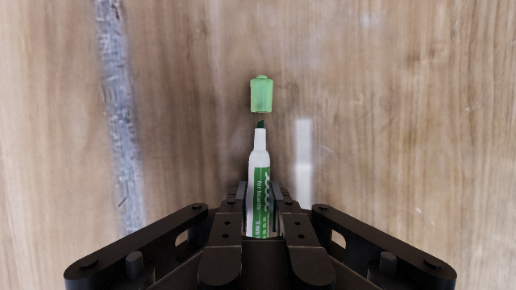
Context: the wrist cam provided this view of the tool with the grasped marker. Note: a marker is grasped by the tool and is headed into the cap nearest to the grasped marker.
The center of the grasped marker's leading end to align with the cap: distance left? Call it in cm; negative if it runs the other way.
0.04
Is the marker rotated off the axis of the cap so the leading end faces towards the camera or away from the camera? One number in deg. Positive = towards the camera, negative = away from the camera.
-1
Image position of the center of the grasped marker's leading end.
(261, 119)
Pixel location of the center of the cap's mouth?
(261, 111)
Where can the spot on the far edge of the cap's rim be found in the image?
(261, 112)
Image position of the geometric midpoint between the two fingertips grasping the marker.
(258, 196)
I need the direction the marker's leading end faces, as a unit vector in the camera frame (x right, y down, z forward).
[0.03, -1.00, -0.08]
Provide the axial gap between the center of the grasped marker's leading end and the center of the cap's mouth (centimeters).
0.63 cm
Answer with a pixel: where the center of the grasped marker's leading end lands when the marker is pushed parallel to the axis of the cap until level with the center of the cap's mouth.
(261, 111)
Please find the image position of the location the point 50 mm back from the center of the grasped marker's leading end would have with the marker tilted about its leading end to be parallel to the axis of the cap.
(260, 184)
